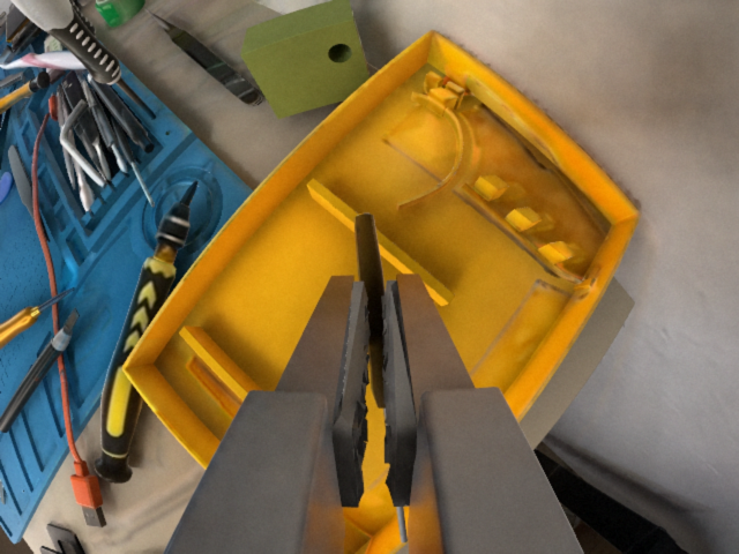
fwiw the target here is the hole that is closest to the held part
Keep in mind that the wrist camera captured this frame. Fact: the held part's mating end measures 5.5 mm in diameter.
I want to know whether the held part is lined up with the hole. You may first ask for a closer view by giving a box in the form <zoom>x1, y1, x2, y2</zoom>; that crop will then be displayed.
<zoom>170, 0, 570, 400</zoom>
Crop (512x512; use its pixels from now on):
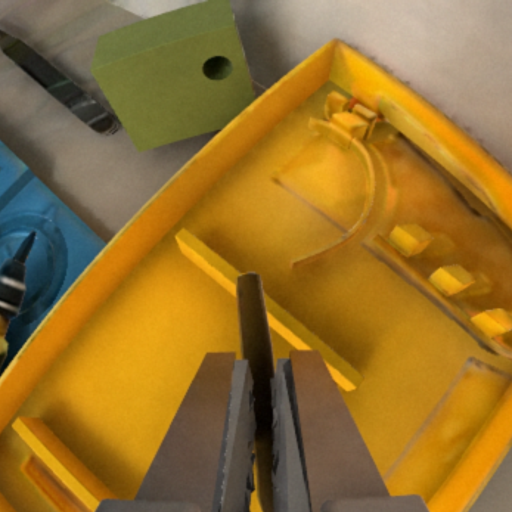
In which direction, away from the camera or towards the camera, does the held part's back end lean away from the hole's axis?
away
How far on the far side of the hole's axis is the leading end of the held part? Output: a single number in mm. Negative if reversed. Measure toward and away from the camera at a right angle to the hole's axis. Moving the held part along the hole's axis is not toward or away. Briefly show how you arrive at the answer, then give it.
Leading end at [247, 276], hole at [217, 68]
Gap along the axis ≈ 70.6 mm
Pushed straight in, it lands at [217, 62]
Its miss has a component of 5.5 px towards the camera
Scale that way ≈ 2.89 px/mm
Offset = 5.5 / 2.89 = 1.9 mm
=> -1.9
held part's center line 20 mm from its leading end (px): [261, 388]
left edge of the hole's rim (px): [202, 70]
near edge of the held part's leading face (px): [246, 271]
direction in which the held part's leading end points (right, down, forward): [-0.12, -0.98, 0.17]
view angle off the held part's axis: 70°
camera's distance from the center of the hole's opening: 13.2 cm
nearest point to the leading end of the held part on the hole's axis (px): [247, 281]
